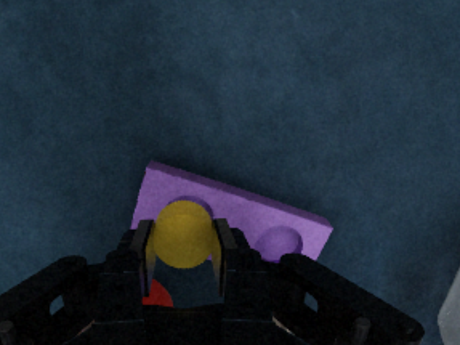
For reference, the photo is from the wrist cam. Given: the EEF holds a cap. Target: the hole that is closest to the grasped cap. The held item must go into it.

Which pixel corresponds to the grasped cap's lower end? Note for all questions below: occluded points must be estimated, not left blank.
(183, 226)

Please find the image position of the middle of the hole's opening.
(188, 219)

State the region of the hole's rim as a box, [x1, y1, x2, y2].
[162, 195, 214, 243]

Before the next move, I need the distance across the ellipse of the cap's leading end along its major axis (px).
57

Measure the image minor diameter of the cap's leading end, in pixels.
51

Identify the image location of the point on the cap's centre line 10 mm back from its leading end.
(183, 235)

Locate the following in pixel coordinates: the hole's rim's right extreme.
(214, 224)

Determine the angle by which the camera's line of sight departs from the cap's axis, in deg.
25

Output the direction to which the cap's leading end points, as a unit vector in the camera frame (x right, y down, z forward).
[0.01, -0.37, 0.93]

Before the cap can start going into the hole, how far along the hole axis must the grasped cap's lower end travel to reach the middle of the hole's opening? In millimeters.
29.7 mm

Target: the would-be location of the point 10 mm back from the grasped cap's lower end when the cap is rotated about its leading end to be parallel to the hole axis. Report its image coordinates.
(182, 235)

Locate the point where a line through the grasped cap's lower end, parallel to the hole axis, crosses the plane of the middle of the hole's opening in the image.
(187, 205)

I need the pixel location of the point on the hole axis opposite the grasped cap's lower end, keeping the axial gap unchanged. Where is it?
(184, 243)

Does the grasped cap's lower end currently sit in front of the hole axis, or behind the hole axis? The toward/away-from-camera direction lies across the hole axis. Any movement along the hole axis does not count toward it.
In front

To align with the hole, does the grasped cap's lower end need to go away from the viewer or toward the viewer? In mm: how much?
9.6 mm away
